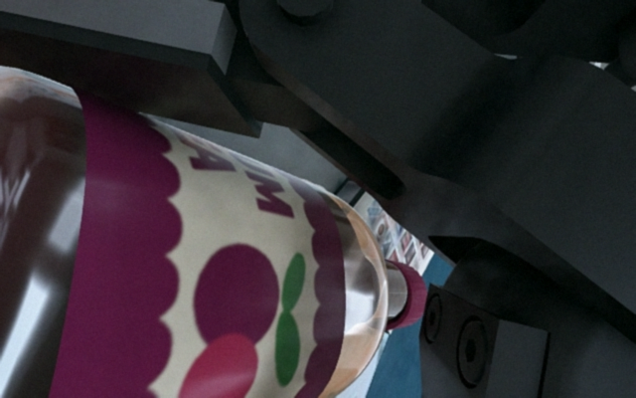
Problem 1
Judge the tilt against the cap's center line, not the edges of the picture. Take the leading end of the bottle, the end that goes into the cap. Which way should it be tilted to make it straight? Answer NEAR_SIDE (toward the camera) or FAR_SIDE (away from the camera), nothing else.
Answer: NEAR_SIDE
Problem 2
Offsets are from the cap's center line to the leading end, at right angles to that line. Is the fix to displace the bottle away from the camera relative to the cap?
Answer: Yes
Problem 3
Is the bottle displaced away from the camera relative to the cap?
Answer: No
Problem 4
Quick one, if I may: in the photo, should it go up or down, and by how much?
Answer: Down, 1.7 mm
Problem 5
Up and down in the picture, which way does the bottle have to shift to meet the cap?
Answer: Down
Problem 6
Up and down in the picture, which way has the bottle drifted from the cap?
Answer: Up
